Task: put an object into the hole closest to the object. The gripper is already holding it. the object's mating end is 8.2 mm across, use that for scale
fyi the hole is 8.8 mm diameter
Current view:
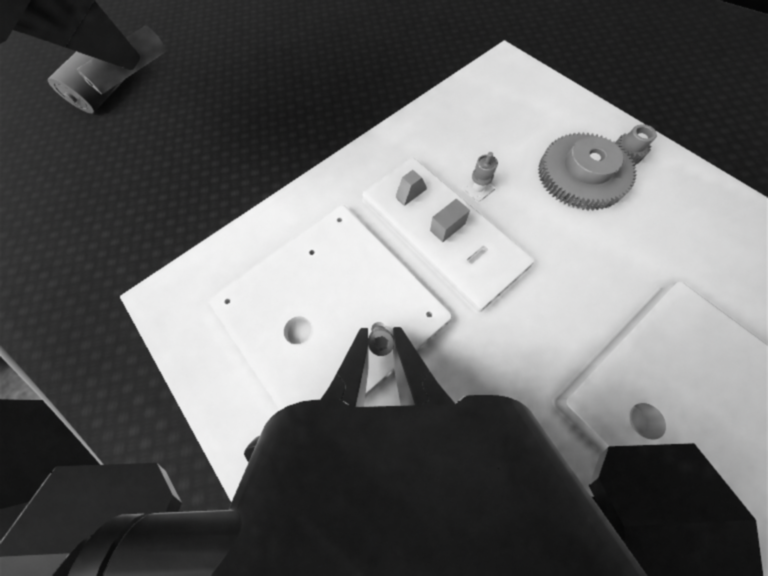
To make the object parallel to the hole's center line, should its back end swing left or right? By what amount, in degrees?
5° left
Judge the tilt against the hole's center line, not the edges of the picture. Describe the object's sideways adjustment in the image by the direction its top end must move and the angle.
Left, 5°
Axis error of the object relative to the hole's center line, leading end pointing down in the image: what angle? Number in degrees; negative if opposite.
-24
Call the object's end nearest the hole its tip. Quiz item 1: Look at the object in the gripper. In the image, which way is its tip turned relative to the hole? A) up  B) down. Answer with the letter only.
A
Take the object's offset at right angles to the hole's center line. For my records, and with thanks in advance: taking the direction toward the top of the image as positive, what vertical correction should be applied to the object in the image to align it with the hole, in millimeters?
+3 mm
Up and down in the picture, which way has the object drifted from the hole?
Down
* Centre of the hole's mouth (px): (378, 329)
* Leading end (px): (379, 332)
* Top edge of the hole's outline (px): (378, 321)
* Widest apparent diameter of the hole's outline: 15 px
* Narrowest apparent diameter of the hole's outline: 14 px
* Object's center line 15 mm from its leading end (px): (380, 337)
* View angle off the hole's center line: 14°
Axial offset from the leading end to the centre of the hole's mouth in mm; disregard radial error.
Unclear from nearly end-on: probably 0 to 8 mm. A look from the side would settle it.
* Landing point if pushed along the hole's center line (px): (379, 333)
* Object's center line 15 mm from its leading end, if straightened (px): (377, 326)
